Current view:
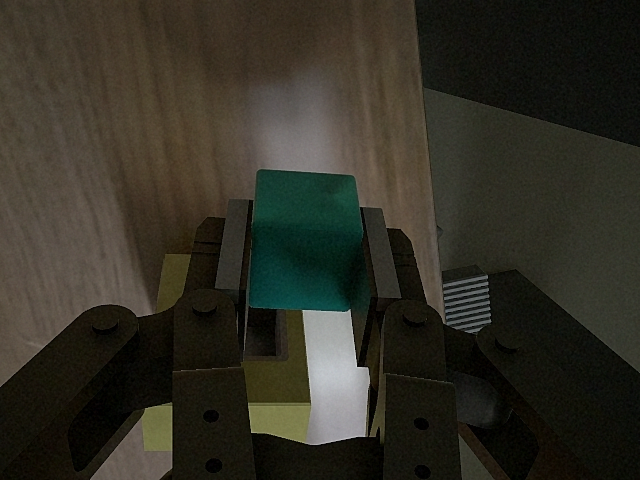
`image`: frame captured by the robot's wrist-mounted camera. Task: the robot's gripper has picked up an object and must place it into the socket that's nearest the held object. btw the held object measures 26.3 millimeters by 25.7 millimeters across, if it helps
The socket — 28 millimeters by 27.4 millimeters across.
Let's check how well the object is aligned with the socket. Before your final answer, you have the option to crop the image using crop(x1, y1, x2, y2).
crop(120, 150, 450, 480)
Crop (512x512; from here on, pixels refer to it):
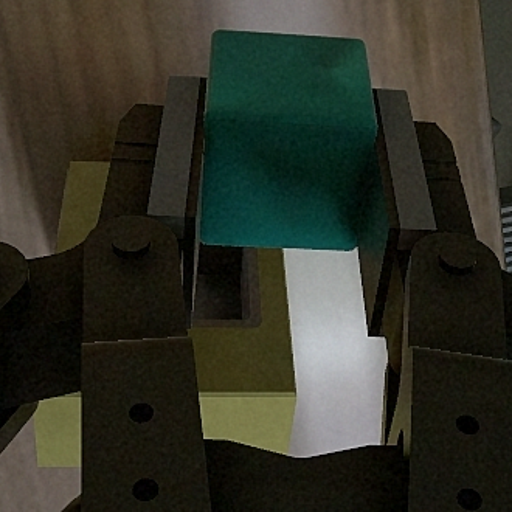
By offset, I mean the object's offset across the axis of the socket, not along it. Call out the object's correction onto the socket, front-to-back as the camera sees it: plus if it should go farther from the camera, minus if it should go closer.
+8 mm
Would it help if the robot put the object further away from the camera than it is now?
Yes
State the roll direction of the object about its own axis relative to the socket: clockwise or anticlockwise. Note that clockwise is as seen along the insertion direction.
Clockwise
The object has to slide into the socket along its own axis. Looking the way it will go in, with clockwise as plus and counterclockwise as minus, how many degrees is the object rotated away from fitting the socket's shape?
+3.0°
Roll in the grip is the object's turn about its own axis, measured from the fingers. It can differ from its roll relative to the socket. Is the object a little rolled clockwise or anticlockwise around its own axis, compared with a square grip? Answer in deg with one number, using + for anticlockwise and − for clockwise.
0.1
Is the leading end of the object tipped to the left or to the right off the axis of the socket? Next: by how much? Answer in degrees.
0.8° right
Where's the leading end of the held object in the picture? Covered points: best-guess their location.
[277, 200]
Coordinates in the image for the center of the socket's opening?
[176, 266]
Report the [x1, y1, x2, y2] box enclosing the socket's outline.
[98, 217, 250, 320]
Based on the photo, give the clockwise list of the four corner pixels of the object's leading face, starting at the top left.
[205, 151], [347, 159], [357, 255], [198, 247]
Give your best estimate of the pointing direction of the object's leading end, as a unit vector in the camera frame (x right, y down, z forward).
[-0.10, 0.79, 0.60]
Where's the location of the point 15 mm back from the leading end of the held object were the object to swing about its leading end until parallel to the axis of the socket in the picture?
[285, 133]
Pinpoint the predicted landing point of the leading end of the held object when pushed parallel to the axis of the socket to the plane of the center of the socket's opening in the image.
[264, 304]
